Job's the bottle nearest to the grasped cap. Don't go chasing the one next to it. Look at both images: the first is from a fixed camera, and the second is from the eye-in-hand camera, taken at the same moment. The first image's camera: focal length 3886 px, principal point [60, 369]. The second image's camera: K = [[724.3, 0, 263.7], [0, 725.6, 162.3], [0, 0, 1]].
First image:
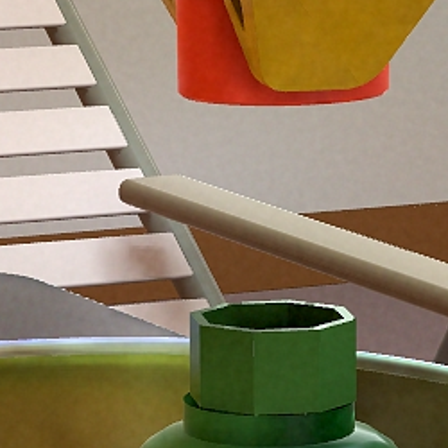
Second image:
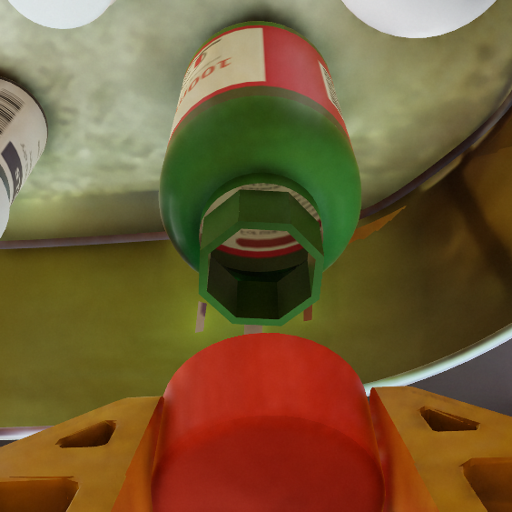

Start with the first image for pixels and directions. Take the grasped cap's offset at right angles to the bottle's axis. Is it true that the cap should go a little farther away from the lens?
No
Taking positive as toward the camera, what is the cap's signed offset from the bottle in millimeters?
-0.7 mm
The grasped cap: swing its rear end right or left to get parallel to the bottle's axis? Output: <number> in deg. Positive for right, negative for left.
1
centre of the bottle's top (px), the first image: [272, 315]
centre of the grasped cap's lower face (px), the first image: [283, 93]
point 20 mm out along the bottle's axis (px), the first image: [272, 163]
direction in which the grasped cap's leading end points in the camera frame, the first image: [0.02, 0.98, 0.19]
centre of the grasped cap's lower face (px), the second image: [264, 413]
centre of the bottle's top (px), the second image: [260, 276]
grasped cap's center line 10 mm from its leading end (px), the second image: [266, 475]
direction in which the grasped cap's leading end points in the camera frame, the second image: [-0.02, -0.43, 0.90]
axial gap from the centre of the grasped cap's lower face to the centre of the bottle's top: 29.2 mm
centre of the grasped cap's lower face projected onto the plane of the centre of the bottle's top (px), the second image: [261, 283]
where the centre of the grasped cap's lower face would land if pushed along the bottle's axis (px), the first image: [283, 314]
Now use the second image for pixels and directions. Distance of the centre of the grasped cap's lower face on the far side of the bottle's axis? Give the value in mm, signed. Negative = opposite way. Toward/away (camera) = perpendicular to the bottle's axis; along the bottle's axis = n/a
1.5
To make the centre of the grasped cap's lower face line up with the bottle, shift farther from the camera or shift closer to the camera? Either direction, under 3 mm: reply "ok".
ok
